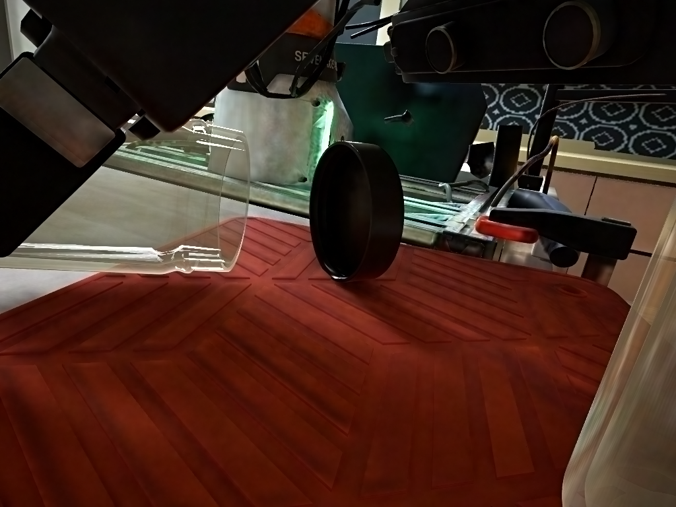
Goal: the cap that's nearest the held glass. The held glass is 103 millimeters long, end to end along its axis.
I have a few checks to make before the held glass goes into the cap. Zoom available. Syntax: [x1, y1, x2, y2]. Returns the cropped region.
[0, 0, 380, 380]
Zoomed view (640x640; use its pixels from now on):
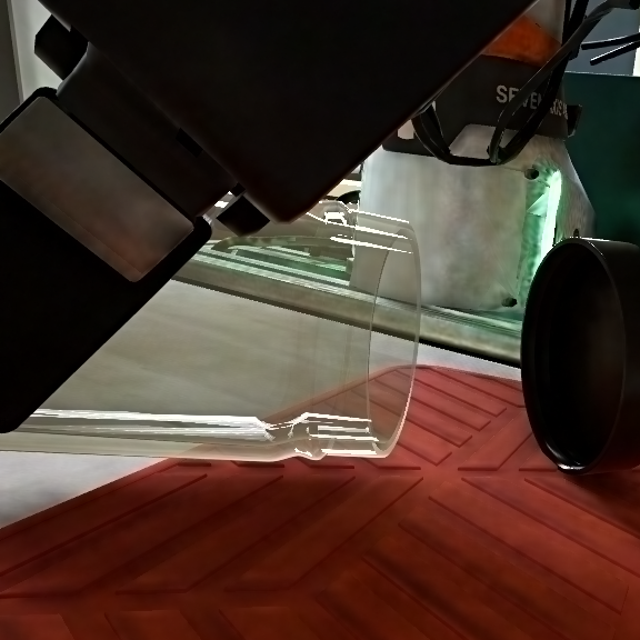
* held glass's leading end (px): (390, 340)
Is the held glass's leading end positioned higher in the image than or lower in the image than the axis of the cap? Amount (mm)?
higher, 3.5 mm
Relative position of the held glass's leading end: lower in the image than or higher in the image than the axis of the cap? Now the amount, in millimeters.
higher, 3.5 mm
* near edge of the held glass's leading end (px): (419, 339)
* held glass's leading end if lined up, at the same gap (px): (390, 359)
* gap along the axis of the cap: 37.3 mm
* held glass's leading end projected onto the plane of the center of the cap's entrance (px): (565, 342)
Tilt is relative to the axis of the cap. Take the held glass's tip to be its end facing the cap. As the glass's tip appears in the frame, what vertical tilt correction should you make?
Tip tilted up
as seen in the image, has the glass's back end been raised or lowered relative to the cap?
it's been raised.
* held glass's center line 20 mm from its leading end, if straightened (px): (275, 339)
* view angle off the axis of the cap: 63°
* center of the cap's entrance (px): (565, 358)
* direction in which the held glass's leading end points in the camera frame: [0.89, 0.07, 0.46]
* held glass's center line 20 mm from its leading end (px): (276, 326)
